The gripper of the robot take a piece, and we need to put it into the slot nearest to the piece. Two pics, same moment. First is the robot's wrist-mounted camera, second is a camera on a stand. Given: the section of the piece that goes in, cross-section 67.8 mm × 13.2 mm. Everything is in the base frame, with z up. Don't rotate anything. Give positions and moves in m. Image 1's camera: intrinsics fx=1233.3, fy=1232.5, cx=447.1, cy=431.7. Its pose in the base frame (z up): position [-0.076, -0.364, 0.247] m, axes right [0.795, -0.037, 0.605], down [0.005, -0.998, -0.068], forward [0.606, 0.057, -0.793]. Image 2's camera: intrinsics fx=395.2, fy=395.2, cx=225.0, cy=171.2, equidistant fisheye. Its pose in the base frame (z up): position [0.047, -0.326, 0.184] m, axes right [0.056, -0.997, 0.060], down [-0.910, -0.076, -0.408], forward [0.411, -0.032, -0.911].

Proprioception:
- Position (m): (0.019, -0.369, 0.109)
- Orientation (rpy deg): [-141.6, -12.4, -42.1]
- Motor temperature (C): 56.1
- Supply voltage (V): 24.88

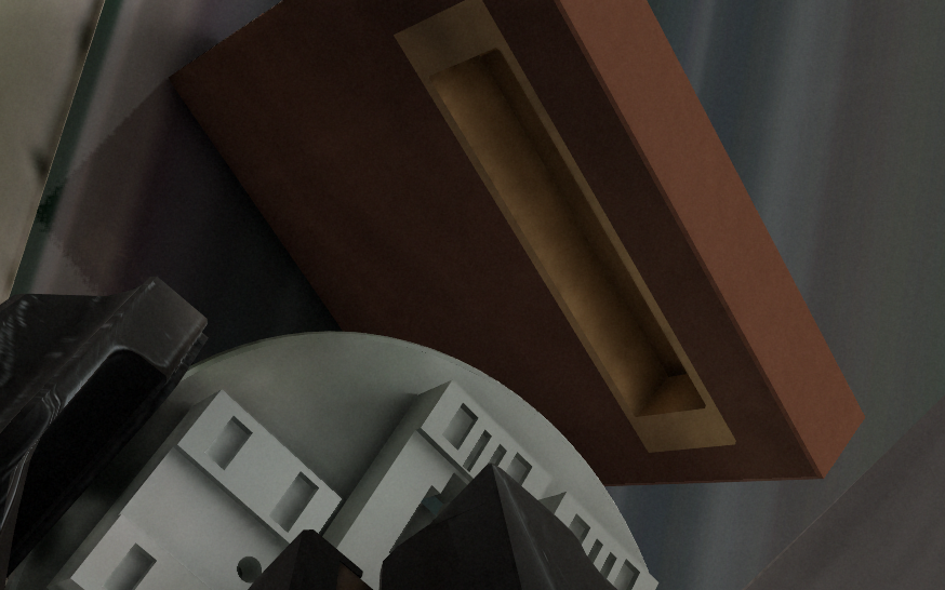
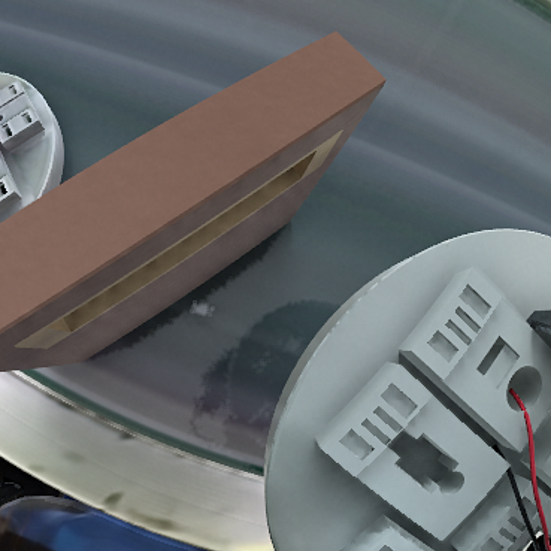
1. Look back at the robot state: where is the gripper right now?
(0.019, -0.369, 0.109)

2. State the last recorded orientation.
[-141.6, -12.4, -42.1]

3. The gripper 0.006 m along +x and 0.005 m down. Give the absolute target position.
(0.025, -0.369, 0.104)
